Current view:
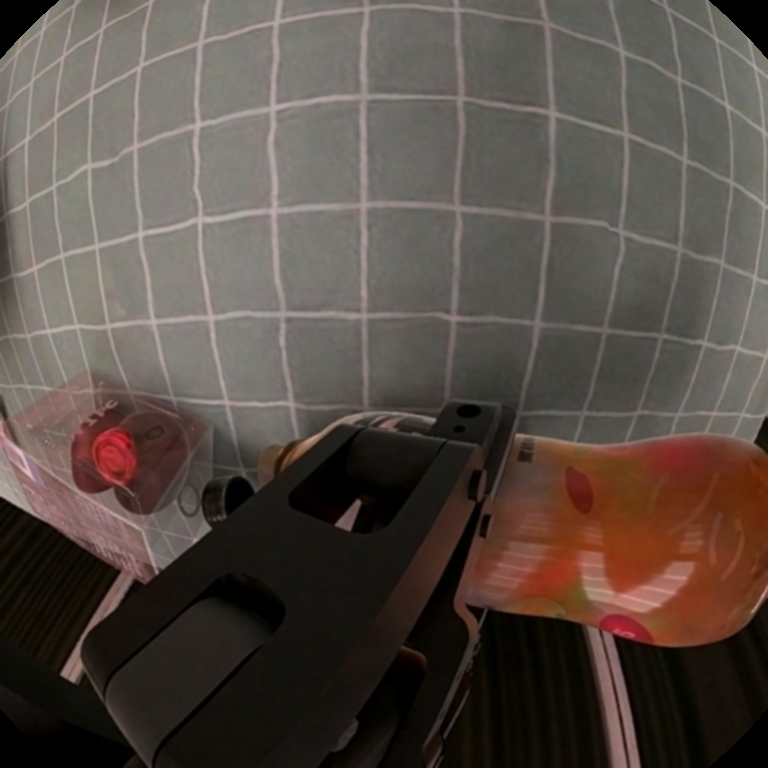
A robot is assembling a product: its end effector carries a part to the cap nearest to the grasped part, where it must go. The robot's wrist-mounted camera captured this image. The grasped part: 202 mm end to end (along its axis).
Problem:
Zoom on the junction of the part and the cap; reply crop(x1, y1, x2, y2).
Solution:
crop(160, 400, 340, 580)
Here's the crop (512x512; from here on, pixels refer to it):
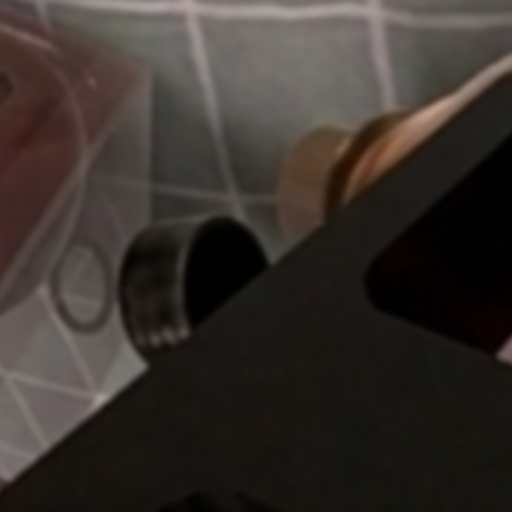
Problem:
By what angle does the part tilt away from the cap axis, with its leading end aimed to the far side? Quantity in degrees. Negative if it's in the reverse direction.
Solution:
+15
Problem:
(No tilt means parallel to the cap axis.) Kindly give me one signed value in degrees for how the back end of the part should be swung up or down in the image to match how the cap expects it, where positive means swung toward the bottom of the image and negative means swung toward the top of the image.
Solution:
-19°
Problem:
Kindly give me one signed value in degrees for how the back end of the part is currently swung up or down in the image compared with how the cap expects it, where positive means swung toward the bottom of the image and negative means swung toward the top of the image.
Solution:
+19°
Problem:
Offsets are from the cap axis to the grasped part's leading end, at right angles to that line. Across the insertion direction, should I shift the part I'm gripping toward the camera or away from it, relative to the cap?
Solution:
I should shift it away from the camera.
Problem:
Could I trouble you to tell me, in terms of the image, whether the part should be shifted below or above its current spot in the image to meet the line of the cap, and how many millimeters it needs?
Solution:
Below, 17.2 mm
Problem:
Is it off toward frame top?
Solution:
Yes
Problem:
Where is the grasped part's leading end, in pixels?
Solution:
(324, 188)
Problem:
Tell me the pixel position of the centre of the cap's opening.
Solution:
(232, 295)
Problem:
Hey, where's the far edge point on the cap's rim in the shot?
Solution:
(272, 288)
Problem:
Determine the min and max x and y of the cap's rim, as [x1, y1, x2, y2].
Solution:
[187, 225, 273, 365]
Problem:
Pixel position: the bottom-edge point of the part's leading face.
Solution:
(319, 251)
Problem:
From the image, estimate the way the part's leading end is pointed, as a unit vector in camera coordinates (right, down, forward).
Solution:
[-0.88, -0.06, 0.48]
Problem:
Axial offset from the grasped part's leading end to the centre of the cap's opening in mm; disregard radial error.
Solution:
32.2 mm
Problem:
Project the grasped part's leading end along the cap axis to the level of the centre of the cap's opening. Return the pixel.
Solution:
(179, 208)
